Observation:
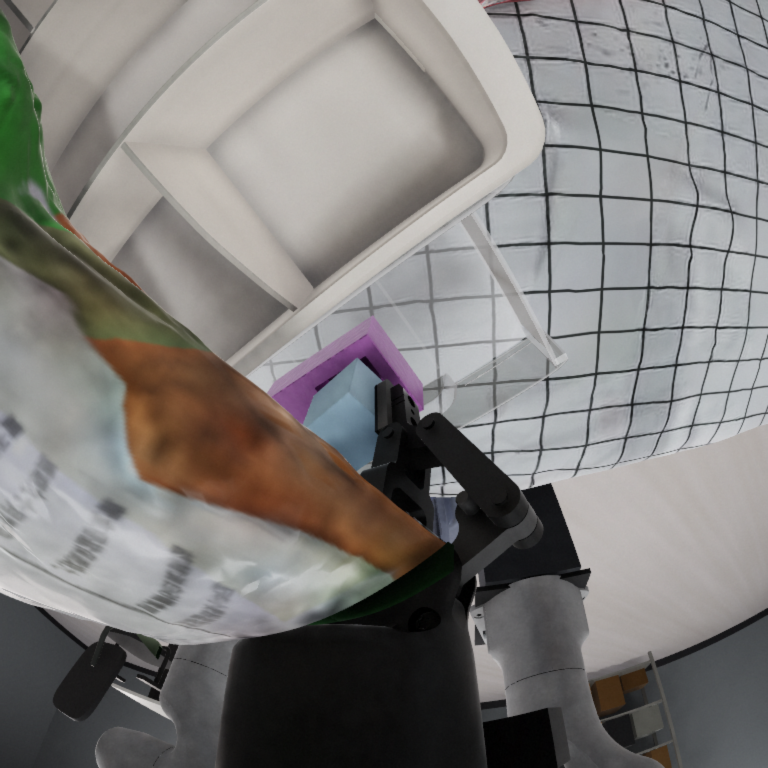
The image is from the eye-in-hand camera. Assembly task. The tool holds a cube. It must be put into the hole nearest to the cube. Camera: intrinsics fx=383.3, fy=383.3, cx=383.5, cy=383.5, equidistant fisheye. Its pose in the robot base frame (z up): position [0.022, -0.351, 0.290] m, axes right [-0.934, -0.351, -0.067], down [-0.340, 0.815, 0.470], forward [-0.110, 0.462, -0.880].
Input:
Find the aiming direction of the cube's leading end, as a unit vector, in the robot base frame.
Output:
[0.03, -0.02, -1.00]
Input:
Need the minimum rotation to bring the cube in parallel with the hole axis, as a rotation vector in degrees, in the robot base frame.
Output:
[1, 2, 0]
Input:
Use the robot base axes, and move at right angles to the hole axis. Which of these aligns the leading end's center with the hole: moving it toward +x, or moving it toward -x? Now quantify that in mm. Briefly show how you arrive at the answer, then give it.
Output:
Move to the right ≈ 0.2 mm, along [-0.99, -0.11, 0.00]
Move further from the camera ≈ 4.1 mm, along [-0.11, 0.99, 0.00]
x: 0.2 × -0.99 + 4.1 × -0.11 = -0.6 mm
=> -x, 0.6 mm
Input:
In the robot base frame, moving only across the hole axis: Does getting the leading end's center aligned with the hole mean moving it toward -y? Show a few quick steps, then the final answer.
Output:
Move to the right ≈ 0.2 mm, along [-0.99, -0.11, 0.00]
Move further from the camera ≈ 4.1 mm, along [-0.11, 0.99, 0.00]
y: 0.2 × -0.11 + 4.1 × 0.99 = 4.0 mm
=> no
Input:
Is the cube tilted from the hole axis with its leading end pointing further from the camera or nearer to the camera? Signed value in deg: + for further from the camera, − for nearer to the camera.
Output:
-1
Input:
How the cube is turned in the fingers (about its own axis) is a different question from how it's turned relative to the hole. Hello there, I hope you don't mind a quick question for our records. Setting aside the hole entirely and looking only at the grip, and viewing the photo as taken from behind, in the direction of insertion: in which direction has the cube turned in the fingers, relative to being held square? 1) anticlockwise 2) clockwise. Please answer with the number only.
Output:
1
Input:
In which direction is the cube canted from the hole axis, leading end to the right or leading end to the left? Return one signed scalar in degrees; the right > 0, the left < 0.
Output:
-1
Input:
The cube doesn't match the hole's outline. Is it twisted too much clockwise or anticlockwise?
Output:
anticlockwise
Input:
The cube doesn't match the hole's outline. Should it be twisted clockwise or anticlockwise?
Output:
clockwise
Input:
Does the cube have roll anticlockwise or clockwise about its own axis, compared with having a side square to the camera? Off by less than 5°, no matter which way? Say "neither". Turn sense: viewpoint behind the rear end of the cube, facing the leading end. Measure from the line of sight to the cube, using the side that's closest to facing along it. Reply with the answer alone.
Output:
clockwise
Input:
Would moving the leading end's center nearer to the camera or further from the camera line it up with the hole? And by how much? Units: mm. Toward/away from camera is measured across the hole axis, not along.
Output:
further, 4.1 mm
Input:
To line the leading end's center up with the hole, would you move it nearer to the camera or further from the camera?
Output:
further
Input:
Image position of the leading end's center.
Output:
[357, 397]
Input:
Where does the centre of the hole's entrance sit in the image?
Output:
[358, 396]
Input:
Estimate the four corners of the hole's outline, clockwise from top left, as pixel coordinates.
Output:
[314, 388], [365, 355], [403, 405], [352, 432]
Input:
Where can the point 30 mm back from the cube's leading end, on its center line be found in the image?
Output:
[351, 430]
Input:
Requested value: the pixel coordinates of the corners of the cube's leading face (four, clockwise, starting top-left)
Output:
[313, 395], [357, 356], [403, 399], [358, 433]
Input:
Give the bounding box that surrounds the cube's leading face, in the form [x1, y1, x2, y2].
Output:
[313, 356, 403, 433]
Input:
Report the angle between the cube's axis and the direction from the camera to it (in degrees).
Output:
33°
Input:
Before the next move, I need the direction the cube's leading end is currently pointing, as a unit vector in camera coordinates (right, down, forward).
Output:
[0.05, -0.50, 0.87]
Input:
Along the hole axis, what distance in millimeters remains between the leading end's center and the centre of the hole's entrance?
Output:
8.3 mm
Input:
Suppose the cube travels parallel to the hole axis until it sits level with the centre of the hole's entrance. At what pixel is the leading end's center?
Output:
[359, 390]
